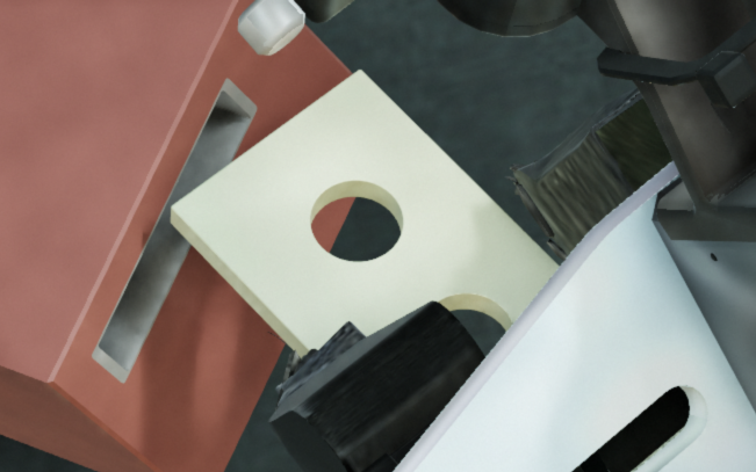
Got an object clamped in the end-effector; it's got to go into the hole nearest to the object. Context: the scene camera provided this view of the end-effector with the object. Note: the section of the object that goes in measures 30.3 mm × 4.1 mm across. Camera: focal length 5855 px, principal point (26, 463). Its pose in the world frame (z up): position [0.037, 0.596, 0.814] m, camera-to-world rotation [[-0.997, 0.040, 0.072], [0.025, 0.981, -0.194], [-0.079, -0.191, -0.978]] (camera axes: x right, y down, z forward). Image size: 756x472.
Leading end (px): (264, 144)
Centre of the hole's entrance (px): (175, 230)
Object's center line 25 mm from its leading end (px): (402, 284)
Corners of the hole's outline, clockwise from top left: (222, 89), (251, 117), (128, 372), (97, 346)
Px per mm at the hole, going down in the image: 8.2
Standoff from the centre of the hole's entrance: 8 mm
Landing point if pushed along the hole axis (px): (207, 125)
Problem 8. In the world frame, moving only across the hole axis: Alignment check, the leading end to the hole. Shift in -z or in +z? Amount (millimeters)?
-z, 4 mm
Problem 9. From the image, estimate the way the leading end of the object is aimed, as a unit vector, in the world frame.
[0.63, -0.76, -0.16]
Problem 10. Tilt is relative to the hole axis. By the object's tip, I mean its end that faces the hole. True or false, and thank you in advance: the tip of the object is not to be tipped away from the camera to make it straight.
False
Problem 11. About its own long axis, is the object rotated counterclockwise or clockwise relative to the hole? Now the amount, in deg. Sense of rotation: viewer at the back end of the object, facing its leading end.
Clockwise, 20°
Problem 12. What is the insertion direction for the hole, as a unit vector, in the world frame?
[0.82, -0.42, -0.39]
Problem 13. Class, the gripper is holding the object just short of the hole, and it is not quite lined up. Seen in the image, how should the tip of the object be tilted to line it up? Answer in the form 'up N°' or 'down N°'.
down 25°
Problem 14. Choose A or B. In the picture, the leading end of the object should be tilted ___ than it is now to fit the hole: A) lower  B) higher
A
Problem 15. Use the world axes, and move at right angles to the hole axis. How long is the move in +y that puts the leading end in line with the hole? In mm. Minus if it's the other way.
12
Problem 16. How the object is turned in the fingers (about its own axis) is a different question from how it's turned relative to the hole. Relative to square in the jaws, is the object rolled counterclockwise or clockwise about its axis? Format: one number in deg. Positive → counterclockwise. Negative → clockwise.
-3
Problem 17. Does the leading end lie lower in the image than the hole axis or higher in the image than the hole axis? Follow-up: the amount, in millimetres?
Higher, 13 mm
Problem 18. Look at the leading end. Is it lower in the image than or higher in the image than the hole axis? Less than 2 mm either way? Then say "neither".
Higher
